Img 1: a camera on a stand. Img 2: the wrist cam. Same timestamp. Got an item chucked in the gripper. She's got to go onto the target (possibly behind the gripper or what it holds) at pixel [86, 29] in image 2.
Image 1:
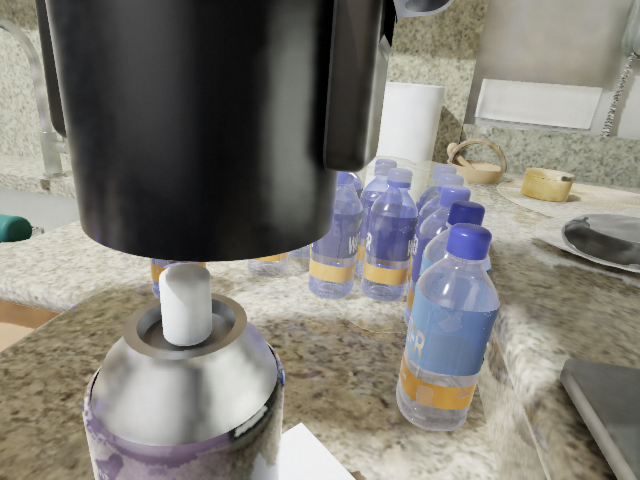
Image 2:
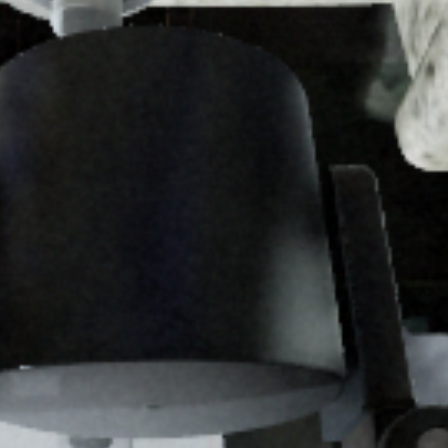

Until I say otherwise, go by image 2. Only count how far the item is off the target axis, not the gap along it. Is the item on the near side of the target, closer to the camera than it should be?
No
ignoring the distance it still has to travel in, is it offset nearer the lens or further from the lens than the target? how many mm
further from the lens, 1.7 mm
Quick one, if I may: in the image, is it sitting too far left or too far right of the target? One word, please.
right
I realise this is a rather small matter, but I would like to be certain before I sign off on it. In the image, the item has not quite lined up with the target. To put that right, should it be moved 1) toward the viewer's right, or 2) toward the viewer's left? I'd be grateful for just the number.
2
